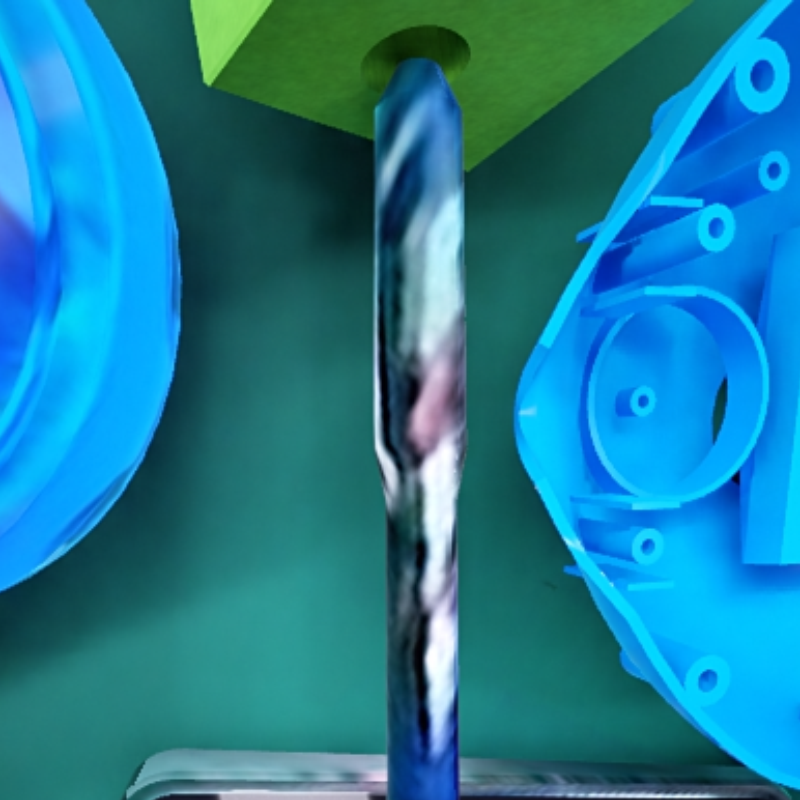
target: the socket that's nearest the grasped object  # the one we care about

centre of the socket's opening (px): (415, 64)
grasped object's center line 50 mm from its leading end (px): (420, 444)
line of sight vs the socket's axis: 57°
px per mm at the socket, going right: 7.4
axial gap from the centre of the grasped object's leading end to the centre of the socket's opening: 1.9 mm
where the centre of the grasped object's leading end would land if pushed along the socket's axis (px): (416, 54)
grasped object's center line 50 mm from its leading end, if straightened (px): (474, 437)
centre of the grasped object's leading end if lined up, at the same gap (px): (417, 78)
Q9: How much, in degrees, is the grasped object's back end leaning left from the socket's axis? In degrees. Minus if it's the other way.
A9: 9
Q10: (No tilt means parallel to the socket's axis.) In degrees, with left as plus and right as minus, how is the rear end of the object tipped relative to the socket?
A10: +9°
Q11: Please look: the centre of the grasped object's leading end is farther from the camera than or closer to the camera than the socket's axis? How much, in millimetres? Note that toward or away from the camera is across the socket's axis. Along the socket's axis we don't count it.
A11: closer, 1.9 mm
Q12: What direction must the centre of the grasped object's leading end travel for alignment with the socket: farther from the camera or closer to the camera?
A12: farther
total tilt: 9°
